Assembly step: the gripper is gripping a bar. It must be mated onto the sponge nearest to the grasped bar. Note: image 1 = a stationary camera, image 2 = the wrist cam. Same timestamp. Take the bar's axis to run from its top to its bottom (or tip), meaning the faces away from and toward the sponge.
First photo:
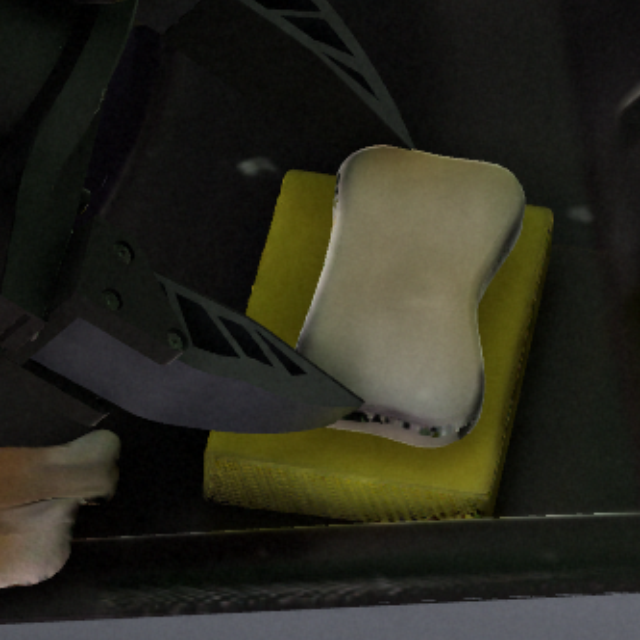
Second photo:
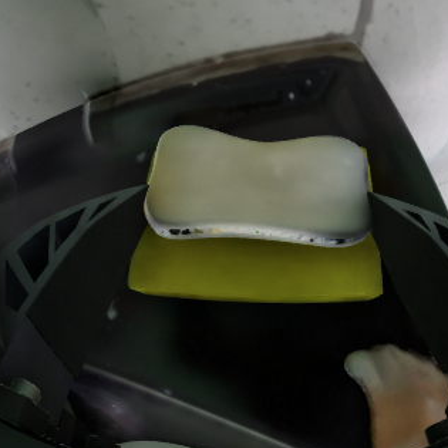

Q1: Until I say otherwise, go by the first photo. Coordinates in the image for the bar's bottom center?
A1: (404, 315)
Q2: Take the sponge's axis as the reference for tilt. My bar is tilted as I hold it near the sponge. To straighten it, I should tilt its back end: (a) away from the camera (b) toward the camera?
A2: a
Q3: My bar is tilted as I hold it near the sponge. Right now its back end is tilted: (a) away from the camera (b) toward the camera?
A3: b
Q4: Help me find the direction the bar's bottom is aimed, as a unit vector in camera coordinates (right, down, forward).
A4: [-0.10, 0.63, 0.77]
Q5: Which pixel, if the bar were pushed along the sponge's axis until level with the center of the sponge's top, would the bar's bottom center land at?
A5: (404, 341)
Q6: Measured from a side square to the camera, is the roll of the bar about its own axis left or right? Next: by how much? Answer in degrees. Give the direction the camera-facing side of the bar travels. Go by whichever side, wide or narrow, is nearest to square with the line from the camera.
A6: left, 5°
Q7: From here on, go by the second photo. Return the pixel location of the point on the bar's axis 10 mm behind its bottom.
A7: (264, 179)
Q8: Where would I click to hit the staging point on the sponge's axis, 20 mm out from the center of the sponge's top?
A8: (248, 193)
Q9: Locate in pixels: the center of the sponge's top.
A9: (252, 213)
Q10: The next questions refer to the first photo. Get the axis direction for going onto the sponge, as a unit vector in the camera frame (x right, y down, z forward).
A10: [-0.04, 0.71, 0.70]
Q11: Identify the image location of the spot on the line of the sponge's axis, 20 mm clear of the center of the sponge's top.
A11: (386, 267)
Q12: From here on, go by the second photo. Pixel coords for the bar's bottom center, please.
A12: (262, 192)
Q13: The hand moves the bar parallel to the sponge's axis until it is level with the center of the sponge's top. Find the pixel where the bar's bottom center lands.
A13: (263, 201)
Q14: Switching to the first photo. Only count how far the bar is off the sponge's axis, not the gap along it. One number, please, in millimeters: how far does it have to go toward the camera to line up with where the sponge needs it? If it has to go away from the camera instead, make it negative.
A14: -5 mm
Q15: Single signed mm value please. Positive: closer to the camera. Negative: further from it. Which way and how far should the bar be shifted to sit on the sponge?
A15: -5
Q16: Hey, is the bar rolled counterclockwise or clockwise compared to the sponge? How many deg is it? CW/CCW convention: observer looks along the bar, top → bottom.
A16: 0°
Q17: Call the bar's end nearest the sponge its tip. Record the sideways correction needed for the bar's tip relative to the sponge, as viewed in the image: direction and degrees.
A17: Right, 3°
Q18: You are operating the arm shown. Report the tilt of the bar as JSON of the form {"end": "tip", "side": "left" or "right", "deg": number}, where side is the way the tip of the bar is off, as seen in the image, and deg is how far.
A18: {"end": "tip", "side": "left", "deg": 3}
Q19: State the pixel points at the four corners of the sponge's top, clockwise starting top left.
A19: (283, 165), (560, 202), (490, 494), (202, 454)
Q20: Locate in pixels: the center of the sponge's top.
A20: (384, 326)
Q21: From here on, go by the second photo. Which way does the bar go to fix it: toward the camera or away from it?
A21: Toward the camera, 5 mm.
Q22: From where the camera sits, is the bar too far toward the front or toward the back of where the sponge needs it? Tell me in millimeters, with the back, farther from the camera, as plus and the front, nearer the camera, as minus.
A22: +5 mm
